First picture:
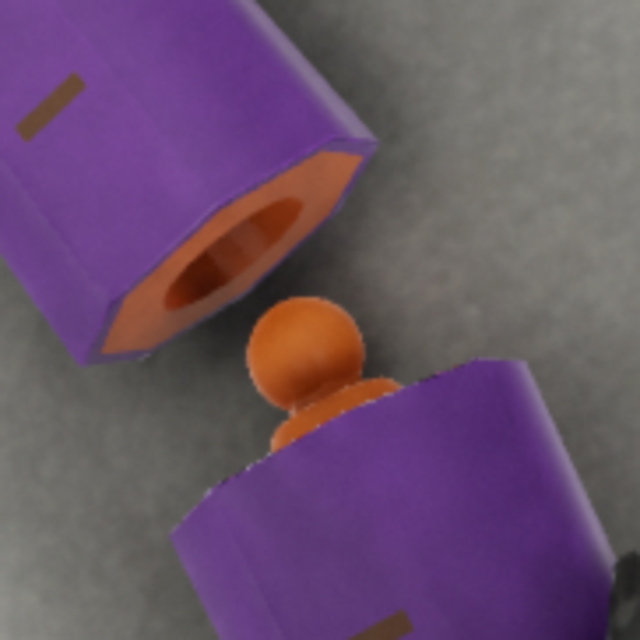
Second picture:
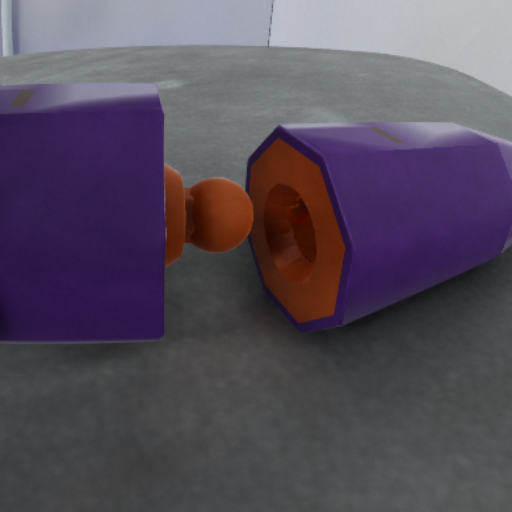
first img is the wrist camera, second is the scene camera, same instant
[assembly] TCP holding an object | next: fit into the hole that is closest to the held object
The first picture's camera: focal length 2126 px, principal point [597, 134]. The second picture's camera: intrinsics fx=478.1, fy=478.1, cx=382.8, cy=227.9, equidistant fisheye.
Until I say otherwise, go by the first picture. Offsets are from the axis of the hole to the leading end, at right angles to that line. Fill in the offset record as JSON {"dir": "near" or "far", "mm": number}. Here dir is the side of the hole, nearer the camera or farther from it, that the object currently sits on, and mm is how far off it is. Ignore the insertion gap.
{"dir": "near", "mm": 7.3}
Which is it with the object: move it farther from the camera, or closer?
Move it farther from the camera, 7.3 mm.
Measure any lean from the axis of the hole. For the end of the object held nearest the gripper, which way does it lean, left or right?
left
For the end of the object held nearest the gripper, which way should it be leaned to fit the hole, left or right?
right
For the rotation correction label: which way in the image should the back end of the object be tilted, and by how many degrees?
Right, 13°
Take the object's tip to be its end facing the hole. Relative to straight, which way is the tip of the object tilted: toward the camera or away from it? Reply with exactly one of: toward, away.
away
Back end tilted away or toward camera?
toward
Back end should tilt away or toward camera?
away
